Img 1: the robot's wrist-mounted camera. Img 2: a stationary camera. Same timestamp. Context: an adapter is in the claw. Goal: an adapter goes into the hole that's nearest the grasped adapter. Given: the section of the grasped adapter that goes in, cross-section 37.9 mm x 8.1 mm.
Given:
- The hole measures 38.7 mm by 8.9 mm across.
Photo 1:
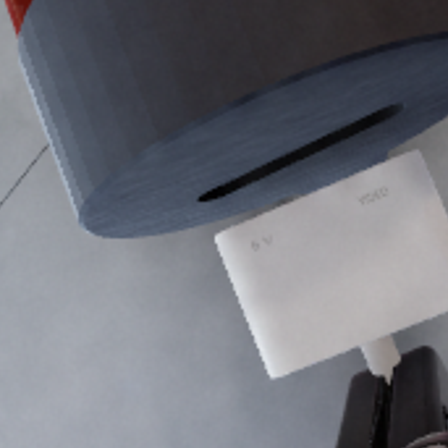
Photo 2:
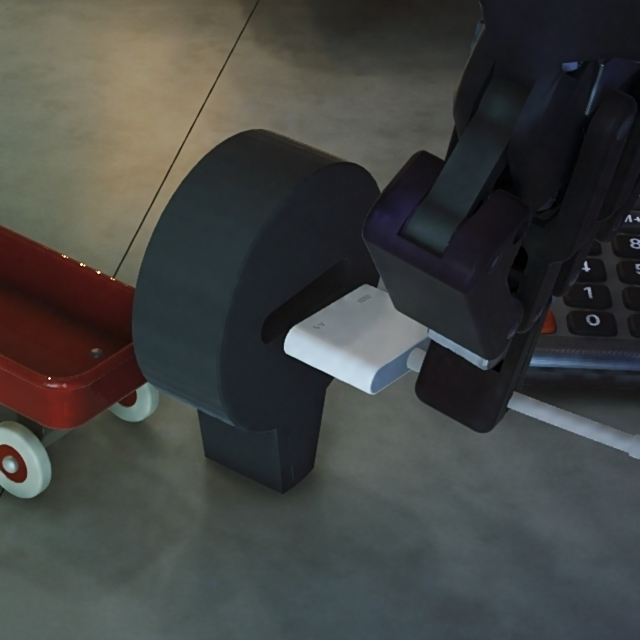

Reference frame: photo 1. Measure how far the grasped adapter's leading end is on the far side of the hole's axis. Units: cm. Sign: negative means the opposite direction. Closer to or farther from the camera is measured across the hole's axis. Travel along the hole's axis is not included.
0.2

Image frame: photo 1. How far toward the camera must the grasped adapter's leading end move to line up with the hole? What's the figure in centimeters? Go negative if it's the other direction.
0.2

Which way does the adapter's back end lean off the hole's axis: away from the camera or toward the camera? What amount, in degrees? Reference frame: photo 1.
Away, 2°

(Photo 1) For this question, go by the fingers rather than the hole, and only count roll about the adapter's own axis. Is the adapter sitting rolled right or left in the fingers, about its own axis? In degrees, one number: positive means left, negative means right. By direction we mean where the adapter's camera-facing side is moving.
-8

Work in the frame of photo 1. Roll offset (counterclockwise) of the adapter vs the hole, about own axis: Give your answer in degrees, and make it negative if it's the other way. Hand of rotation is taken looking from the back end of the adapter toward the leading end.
-7
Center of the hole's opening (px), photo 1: (298, 155)
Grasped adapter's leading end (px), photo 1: (314, 194)
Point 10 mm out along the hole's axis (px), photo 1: (320, 209)
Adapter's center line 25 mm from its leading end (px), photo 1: (371, 331)
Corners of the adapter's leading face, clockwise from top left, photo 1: (209, 236), (418, 146), (416, 154), (222, 237)
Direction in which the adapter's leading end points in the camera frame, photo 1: [-0.38, -0.92, 0.08]
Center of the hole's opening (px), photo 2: (306, 300)
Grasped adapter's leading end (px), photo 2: (327, 317)
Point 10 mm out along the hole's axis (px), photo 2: (338, 313)
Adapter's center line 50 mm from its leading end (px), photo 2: (494, 396)
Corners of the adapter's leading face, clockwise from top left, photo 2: (286, 329), (370, 279), (366, 306), (282, 357)
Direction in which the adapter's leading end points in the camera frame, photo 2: [-0.81, -0.38, 0.45]
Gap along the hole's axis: 0.7 cm
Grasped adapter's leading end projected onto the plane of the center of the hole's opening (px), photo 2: (305, 308)
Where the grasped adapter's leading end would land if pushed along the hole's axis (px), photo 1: (299, 157)

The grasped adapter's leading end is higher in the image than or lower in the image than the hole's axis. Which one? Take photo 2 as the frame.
Lower
